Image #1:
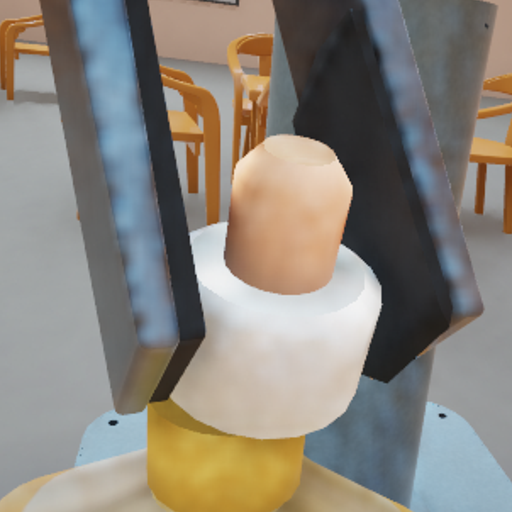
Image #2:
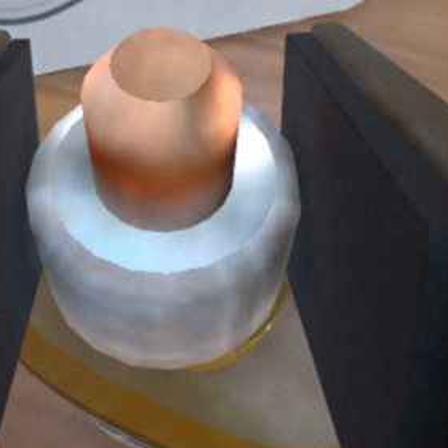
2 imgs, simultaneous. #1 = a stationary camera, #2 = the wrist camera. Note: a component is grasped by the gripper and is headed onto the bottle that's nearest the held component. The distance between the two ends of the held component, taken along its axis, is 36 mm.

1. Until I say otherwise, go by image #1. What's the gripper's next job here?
Swing the component's top 4° to the left and 12° further from the camera, pivoting on its lower end. Move the component 4.3 mm to the left and 1.6 mm nearer to the camera. Then guide it straight on.
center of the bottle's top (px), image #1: [230, 389]
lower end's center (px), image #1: [260, 364]
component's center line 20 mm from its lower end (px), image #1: [280, 257]
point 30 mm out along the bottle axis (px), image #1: [242, 202]
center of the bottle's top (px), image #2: [199, 263]
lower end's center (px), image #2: [165, 256]
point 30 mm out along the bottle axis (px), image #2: [209, 180]
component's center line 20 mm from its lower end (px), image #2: [163, 167]
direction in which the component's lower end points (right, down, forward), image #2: [0.02, 0.56, 0.83]
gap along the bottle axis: 3.8 mm
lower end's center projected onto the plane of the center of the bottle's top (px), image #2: [165, 263]
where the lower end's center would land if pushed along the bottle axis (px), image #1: [258, 385]
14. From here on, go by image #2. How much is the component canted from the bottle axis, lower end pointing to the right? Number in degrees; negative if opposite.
1
